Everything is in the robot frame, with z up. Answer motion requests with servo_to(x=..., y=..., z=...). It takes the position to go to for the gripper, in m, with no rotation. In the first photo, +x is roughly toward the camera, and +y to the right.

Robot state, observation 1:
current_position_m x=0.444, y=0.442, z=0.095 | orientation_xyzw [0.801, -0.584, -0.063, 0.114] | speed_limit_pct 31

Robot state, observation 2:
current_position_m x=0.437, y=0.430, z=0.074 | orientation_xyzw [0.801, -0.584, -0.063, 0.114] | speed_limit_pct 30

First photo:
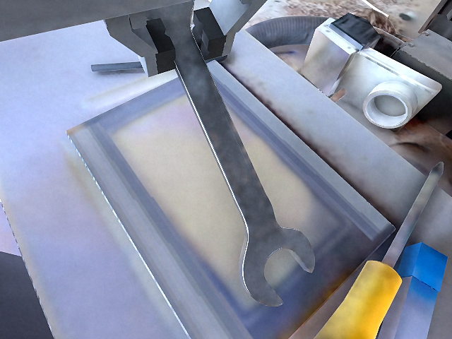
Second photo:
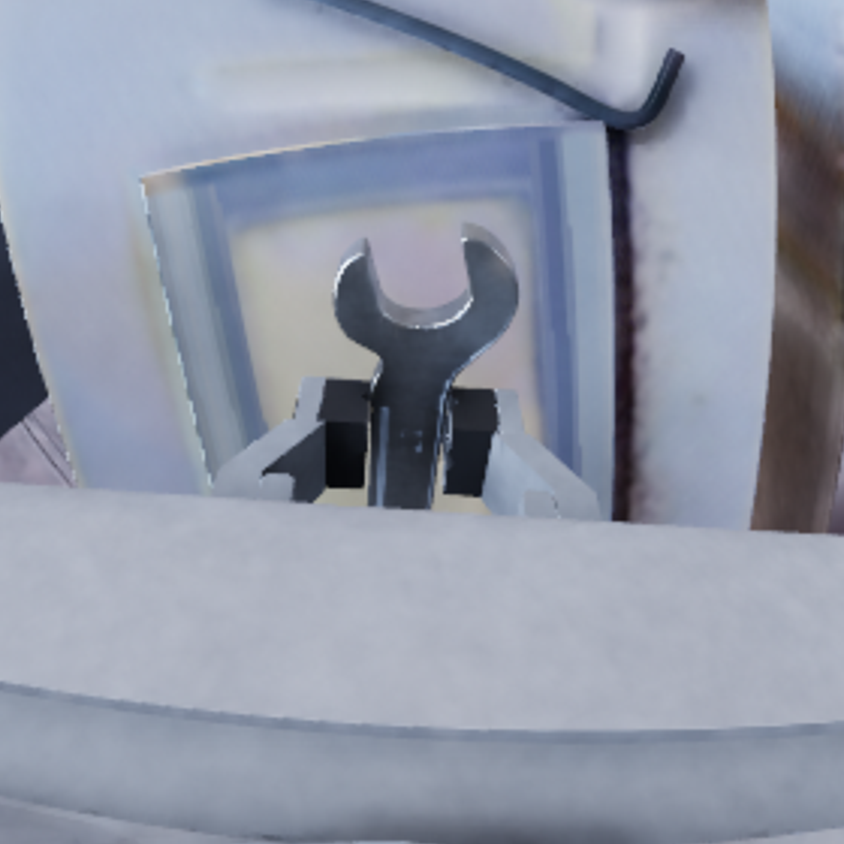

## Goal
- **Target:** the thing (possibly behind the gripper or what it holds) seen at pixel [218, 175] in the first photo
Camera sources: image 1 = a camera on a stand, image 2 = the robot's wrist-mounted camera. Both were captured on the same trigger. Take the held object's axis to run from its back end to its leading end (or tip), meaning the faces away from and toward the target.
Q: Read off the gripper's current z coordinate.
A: 0.074 m
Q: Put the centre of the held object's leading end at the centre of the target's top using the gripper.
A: servo_to(x=0.438, y=0.432, z=0.023)
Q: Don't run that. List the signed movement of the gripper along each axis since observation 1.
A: x=-0.007, y=-0.012, z=-0.021
